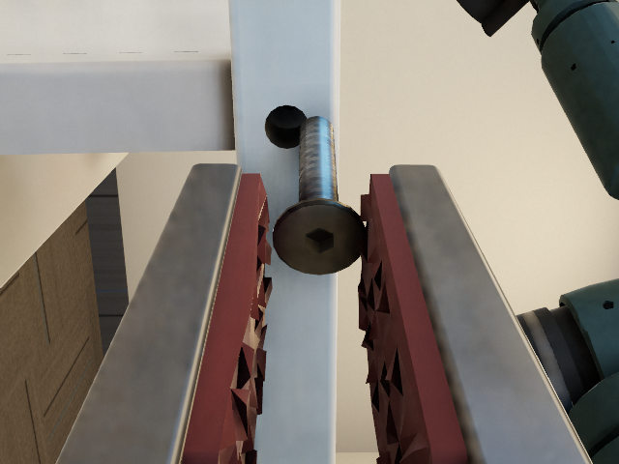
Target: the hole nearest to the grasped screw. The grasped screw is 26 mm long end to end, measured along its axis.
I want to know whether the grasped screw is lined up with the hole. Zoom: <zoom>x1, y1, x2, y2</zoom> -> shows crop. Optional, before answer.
<zoom>220, 60, 430, 270</zoom>
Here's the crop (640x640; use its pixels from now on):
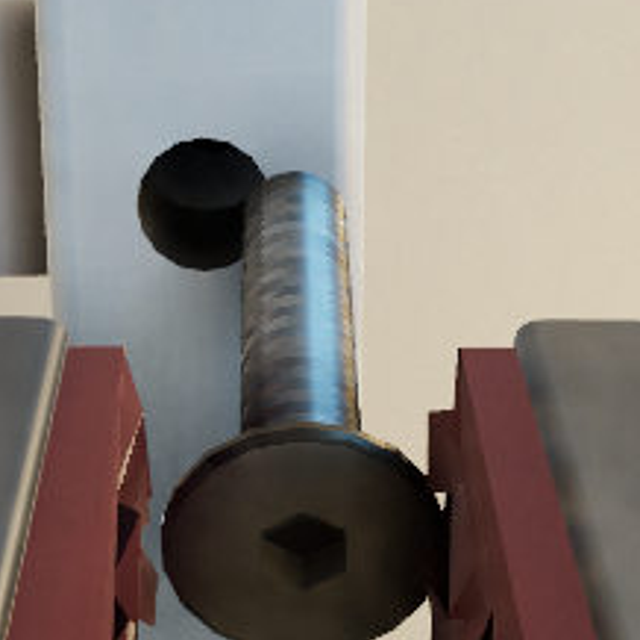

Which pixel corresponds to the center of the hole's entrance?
(204, 205)

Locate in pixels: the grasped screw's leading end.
(294, 211)

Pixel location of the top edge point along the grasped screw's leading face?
(294, 164)

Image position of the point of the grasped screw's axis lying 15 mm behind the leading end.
(299, 388)

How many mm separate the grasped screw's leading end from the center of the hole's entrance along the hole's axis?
Unclear from nearly end-on: roughly 0 to 11 mm. A side view would help.

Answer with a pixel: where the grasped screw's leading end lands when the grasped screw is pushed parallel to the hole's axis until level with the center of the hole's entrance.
(292, 198)

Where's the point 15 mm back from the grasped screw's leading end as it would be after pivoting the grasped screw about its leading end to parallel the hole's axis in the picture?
(306, 306)

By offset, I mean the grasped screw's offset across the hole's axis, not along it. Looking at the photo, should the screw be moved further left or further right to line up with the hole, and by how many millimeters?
Further left, 4.2 mm

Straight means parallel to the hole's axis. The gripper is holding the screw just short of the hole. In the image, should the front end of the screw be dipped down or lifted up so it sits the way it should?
down

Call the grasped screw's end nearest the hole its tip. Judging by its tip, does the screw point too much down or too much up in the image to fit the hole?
up

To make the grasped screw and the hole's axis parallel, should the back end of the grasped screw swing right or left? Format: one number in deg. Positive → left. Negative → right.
-1

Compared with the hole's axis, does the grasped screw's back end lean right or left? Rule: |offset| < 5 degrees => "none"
none

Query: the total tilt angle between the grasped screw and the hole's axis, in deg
14
